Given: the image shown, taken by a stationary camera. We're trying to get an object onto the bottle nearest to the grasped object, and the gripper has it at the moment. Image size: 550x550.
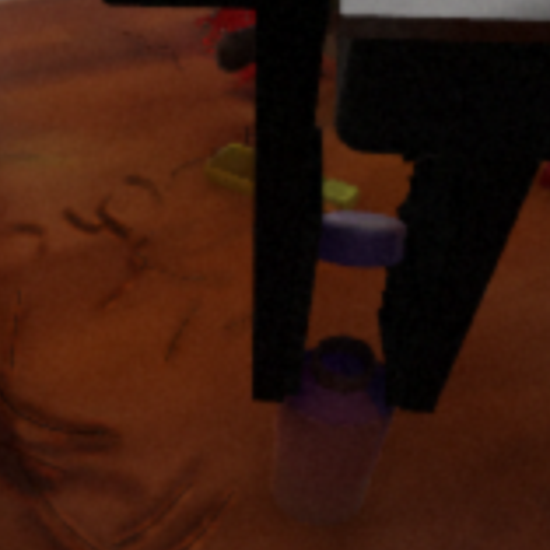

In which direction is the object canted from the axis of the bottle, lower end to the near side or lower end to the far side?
near side
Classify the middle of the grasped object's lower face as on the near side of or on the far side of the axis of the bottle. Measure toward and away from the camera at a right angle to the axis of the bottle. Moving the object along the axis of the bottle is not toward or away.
far side
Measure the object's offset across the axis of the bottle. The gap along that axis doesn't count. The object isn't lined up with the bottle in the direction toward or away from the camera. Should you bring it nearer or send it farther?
Nearer
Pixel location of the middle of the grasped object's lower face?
(355, 256)
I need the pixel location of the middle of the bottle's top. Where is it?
(344, 357)
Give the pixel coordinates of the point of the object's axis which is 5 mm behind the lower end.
(358, 231)
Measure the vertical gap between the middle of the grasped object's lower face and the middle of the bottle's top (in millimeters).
18
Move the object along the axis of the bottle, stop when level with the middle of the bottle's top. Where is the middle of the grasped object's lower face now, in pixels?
(342, 320)
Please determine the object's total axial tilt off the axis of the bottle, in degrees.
23
